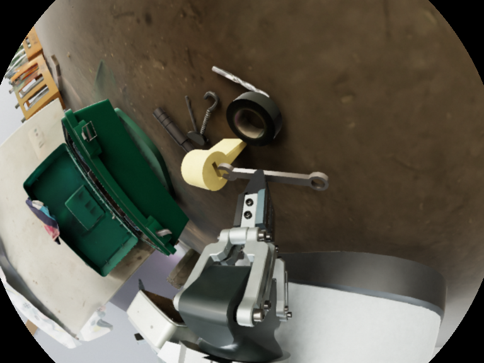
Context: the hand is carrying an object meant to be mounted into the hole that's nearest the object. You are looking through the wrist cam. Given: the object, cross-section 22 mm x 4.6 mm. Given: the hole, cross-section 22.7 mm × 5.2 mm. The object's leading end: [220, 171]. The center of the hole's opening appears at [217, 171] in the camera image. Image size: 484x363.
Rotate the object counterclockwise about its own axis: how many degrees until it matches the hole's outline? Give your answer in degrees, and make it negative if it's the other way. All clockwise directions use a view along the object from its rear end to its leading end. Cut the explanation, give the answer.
-8
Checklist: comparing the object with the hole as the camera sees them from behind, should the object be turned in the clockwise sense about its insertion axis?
Yes
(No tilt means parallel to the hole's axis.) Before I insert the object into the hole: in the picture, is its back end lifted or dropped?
Lifted
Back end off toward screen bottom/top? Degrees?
Toward screen top, 3°
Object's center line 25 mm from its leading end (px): [239, 173]
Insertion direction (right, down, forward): [-0.80, -0.16, 0.58]
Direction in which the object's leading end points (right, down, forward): [-0.82, -0.11, 0.56]
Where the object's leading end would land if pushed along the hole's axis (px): [215, 170]
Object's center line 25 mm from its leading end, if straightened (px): [239, 174]
